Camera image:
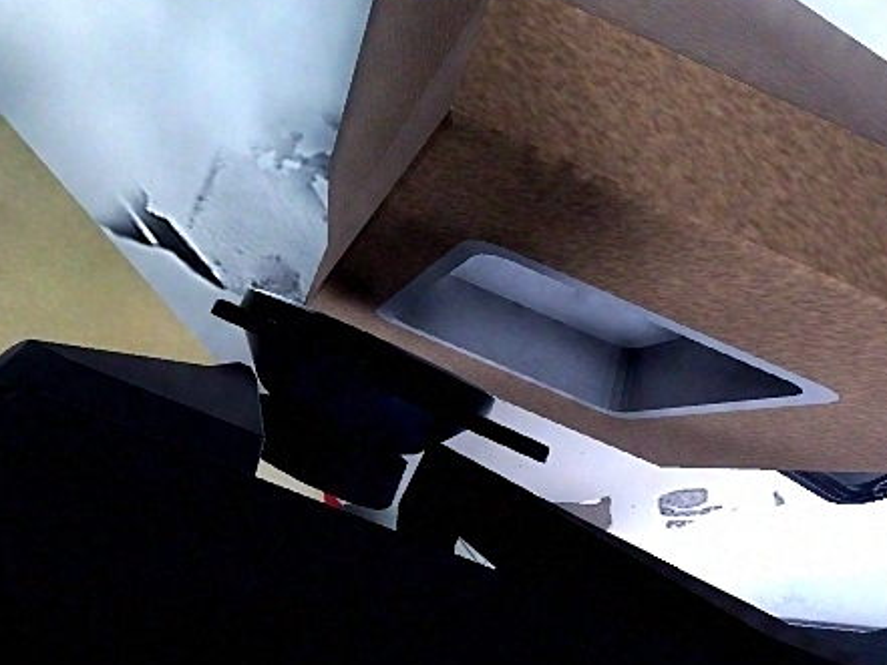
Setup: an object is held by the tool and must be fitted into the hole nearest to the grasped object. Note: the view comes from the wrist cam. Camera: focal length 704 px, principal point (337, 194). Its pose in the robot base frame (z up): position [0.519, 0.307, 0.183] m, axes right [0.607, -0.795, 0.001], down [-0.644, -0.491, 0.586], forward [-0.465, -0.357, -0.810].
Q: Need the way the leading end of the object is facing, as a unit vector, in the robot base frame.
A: [0.73, 0.04, -0.69]

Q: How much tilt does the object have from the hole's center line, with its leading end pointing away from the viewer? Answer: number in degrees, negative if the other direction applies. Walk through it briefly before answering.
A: If it were straight, the object would be seen about 77° from end-on
It's seen about 88° from end-on
Its back end leans 88 - 77 = 11° away from the viewer, so its leading end points toward the viewer
Final answer: -11

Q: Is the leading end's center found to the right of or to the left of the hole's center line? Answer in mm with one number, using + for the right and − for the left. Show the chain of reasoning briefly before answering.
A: Leading end at (370, 337), hole at (562, 348)
Gap along the axis ≈ 11.4 mm
Pushed straight in, it lands at (391, 279)
Its miss has a component of 183.6 px to the left
Scale that way ≈ 5.62 px/mm
Offset = 183.6 / 5.62 = 32.7 mm
Final answer: -32.7

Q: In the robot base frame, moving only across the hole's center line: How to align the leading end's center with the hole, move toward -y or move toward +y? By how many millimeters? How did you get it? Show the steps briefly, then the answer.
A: Move to the right ≈ 32.7 mm, along [0.49, -0.80, 0.35]
Move away from the viewer ≈ 7.3 mm, along [-0.65, -0.61, -0.46]
y: 32.7 × -0.8 + 7.3 × -0.61 = -30.6 mm
Final answer: -y, 30.6 mm

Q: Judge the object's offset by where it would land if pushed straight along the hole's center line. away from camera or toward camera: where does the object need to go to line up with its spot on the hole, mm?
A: away from camera, 7.3 mm

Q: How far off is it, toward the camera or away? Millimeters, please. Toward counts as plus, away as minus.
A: +7.3 mm

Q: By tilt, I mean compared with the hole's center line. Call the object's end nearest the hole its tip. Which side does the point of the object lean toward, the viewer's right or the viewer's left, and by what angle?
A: The viewer's right, 5°

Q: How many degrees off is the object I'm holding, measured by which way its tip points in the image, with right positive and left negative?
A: 5°
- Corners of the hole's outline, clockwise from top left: (388, 317), (483, 248), (817, 393), (615, 413)
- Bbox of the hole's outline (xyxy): [388, 248, 817, 413]
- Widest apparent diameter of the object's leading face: 270 px
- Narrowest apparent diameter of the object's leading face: 11 px
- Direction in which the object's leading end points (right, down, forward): [0.40, -0.89, 0.20]
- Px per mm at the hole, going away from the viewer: 1.7
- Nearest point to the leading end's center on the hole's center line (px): (547, 408)
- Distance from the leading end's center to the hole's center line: 33.5 mm
